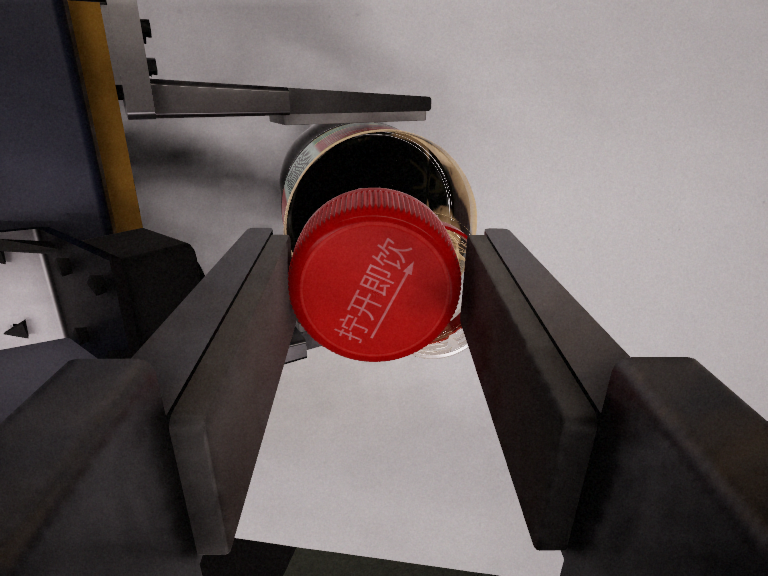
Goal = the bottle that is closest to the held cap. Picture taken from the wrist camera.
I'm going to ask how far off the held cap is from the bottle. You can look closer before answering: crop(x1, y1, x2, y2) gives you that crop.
crop(100, 30, 530, 460)
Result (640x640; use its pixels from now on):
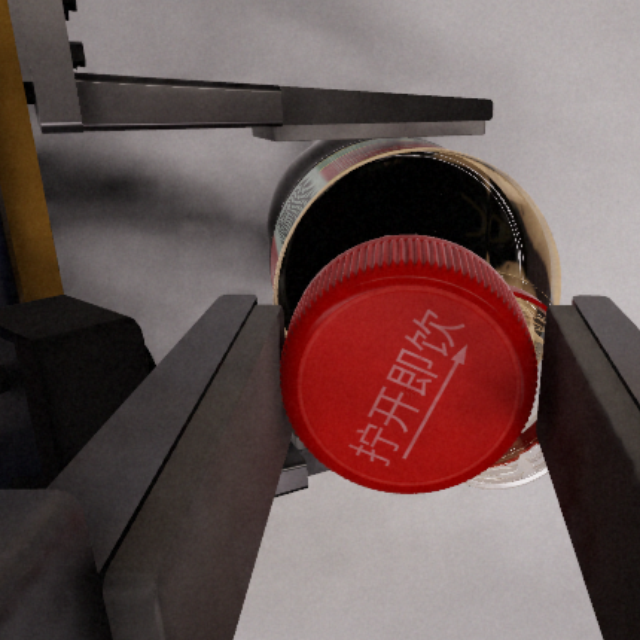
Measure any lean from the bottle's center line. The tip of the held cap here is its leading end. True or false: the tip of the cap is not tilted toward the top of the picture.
False
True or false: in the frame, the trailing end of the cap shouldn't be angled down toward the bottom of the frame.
True
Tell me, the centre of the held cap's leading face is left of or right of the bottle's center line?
Left
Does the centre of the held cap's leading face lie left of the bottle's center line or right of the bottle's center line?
Left
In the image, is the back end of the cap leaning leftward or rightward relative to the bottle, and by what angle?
Leftward, 10.7°
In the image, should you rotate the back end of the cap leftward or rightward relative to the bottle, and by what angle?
Rightward, 10.7°
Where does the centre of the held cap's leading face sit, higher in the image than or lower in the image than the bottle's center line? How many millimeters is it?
Higher, 11.7 mm
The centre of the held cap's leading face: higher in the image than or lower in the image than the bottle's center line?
Higher
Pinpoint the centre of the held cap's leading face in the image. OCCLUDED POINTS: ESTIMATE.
(408, 348)
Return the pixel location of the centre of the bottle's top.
(508, 413)
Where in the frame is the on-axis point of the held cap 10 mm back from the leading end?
(409, 382)
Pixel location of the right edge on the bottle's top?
(592, 405)
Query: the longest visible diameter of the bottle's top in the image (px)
178 px
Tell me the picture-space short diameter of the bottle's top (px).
153 px
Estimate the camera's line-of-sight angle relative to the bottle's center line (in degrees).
30.9 deg
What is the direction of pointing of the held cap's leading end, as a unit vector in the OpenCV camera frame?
[-0.03, -0.43, 0.90]
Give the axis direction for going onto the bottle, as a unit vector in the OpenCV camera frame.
[-0.21, -0.37, 0.90]
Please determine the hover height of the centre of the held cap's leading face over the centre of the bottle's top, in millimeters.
2.8 mm
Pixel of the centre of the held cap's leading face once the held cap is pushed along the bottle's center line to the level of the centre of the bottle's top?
(404, 341)
